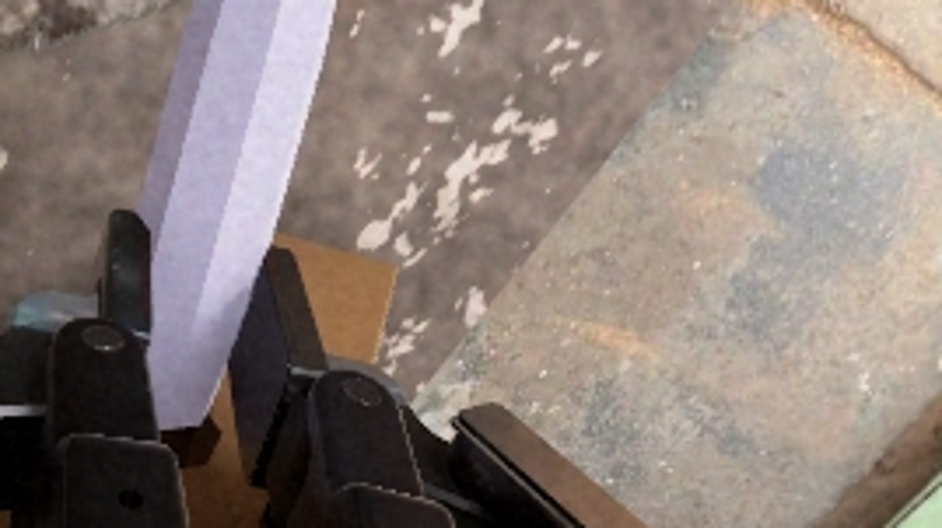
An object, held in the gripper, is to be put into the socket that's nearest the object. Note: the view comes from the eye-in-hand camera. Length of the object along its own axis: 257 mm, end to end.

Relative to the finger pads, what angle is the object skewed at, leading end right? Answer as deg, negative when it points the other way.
2
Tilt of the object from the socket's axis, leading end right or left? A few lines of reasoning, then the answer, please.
Leading end at (159, 394)
50 mm back along its center line: (228, 141)
If it were straight, that would be at (201, 135)
The difference has a component of 27.1 px right
At about 6.06 px/mm, that's 27.1 / 6.06 = 4.5 mm
Its rear end leans asin(4.5 / 50) = 5° that way, so its leading end points left
Answer: left
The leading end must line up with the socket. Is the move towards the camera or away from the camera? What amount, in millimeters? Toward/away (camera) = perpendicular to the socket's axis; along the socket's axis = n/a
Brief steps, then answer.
Leading end at (159, 394), socket at (153, 427)
Gap along the axis ≈ 4.5 mm
Pushed straight in, it lands at (155, 415)
Its miss has a component of 12.5 px away from the camera
Scale that way ≈ 3.4 px/mm
Offset = 12.5 / 3.4 = 3.7 mm
Answer: 3.7 mm towards
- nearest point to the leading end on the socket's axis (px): (157, 406)
